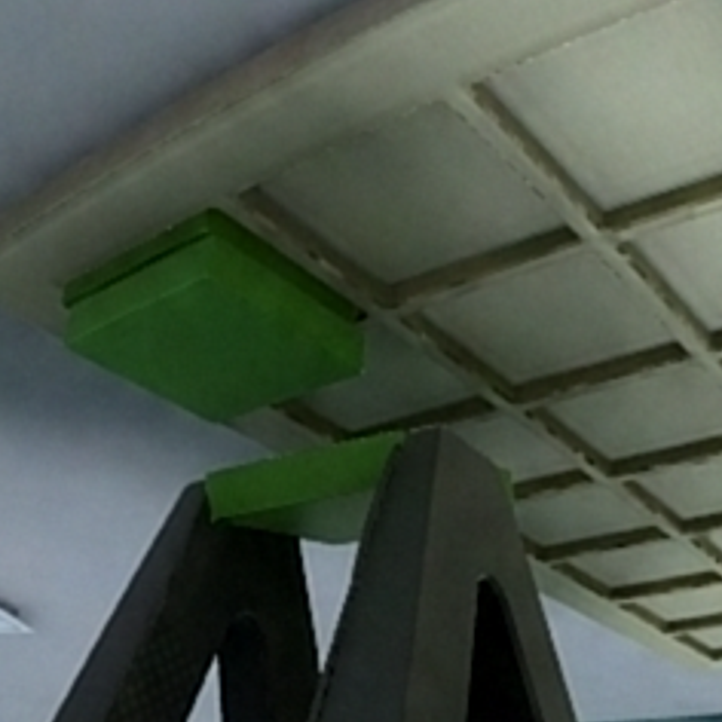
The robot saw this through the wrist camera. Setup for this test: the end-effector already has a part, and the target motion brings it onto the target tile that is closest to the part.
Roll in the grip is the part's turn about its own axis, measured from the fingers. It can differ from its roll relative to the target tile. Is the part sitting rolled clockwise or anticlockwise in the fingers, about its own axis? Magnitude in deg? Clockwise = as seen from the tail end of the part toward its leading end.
2° clockwise

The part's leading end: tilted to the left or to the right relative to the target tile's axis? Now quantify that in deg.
8° left

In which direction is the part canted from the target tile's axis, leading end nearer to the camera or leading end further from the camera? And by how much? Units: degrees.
10° nearer

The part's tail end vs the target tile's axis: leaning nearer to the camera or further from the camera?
Further

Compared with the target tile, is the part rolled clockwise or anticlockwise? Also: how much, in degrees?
7° clockwise

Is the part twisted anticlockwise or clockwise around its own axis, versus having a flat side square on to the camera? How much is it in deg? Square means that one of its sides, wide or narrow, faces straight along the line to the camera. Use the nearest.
32° anticlockwise

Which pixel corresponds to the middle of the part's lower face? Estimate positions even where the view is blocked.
(362, 471)

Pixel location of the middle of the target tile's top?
(210, 359)

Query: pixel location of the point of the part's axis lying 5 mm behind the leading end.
(365, 515)

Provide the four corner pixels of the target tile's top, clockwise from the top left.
(58, 346), (207, 274), (366, 375), (214, 426)

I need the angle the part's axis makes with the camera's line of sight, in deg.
77

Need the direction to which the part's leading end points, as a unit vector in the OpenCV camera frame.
[-0.07, -0.98, 0.17]

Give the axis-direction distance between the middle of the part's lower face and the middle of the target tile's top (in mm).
11.7

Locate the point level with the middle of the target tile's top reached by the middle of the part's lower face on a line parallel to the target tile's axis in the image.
(369, 378)
